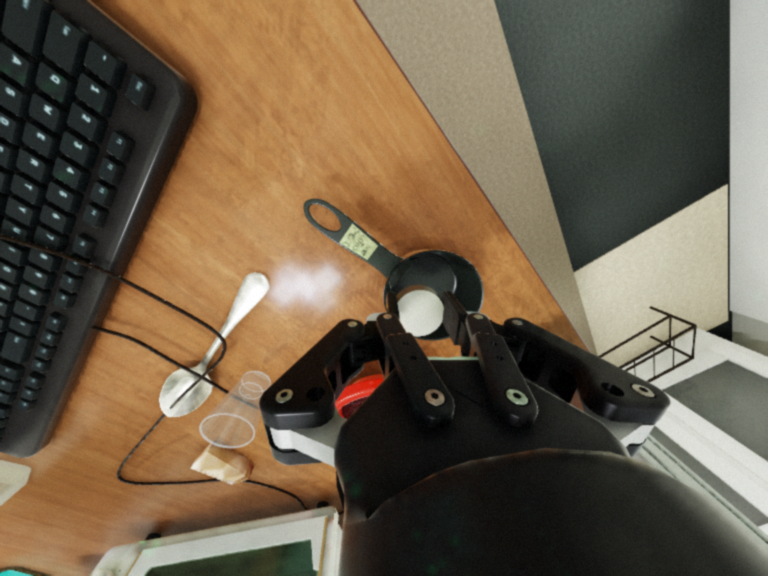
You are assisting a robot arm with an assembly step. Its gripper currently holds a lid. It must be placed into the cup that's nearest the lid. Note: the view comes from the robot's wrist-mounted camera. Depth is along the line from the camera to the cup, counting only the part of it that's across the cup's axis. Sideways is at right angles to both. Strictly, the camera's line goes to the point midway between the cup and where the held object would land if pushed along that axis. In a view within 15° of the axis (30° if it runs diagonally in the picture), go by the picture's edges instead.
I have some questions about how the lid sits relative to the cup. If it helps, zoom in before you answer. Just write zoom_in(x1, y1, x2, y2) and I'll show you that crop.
zoom_in(280, 160, 560, 440)
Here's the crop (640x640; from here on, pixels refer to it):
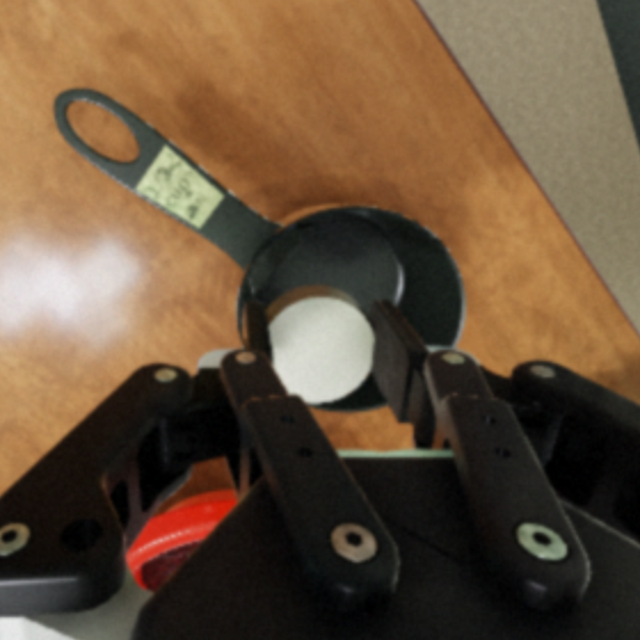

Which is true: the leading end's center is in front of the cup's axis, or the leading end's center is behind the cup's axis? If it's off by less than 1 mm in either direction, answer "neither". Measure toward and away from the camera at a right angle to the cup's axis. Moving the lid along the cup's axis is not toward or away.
in front

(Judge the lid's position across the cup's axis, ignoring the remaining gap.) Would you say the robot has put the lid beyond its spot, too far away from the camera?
No

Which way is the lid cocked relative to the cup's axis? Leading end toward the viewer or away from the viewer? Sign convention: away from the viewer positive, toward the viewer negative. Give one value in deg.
+7

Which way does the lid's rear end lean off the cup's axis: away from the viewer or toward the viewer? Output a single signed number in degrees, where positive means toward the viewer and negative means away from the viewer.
+7

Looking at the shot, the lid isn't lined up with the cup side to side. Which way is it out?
Left
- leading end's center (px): x=313, y=339
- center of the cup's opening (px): x=353, y=318
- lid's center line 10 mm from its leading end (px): x=318, y=351
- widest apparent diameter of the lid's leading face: 114 px
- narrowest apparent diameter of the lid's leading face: 104 px
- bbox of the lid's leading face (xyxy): [256, 284, 369, 390]
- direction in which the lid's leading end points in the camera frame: [-0.02, -0.29, 0.96]
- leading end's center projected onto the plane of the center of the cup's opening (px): x=302, y=315
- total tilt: 7°
